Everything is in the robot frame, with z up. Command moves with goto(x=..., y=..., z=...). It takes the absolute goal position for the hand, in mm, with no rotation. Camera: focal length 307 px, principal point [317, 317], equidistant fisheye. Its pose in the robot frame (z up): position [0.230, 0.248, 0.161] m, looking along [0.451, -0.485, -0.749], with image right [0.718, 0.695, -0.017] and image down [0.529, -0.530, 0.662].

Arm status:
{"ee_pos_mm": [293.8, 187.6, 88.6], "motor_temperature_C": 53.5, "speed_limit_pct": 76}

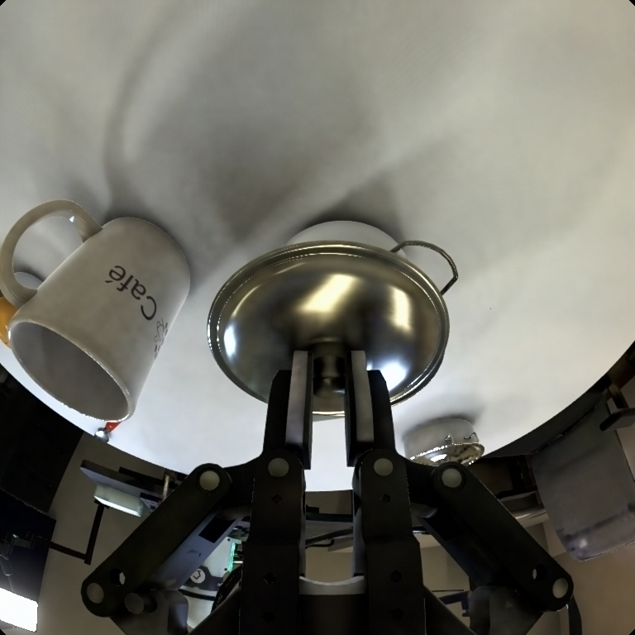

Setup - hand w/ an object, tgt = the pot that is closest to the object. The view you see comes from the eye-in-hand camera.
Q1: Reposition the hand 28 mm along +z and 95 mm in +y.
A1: goto(x=293.8, y=282.6, z=116.6)

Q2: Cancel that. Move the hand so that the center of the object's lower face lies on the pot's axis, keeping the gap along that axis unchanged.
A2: goto(x=315.5, y=178.3, z=88.6)
